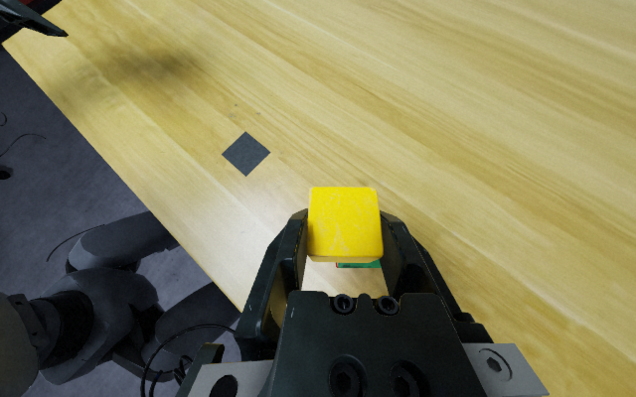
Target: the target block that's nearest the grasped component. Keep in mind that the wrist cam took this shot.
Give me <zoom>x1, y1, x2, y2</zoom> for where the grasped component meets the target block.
<zoom>250, 180, 420, 350</zoom>
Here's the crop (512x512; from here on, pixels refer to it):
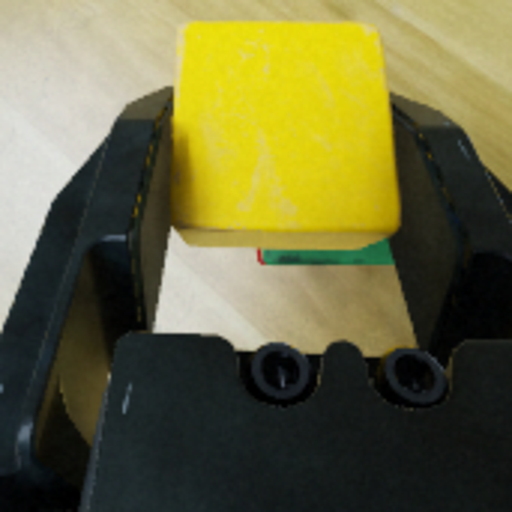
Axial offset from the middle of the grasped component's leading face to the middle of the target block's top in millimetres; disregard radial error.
Hard to tell from nearly end-on: about 9 to 26 mm. A look from the side would help.
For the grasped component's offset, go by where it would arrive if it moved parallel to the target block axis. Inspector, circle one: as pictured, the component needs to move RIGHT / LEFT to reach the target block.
Right
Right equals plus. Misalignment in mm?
-18.2 mm
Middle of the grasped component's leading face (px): [268, 164]
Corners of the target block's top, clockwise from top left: [257, 115], [403, 111], [420, 265], [263, 266]
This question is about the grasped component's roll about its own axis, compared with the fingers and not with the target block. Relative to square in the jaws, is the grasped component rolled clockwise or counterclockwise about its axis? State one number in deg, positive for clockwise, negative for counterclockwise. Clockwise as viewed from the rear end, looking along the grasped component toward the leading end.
-1
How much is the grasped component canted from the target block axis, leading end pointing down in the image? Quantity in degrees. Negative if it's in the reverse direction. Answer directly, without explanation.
8
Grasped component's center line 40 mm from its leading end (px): [282, 117]
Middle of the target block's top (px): [335, 186]
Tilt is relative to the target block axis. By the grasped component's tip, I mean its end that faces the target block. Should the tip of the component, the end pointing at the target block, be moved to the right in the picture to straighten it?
Yes
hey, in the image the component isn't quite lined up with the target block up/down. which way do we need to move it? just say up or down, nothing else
down
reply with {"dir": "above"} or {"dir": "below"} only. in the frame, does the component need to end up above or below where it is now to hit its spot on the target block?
{"dir": "below"}
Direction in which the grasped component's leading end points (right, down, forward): [0.04, 0.39, 0.92]
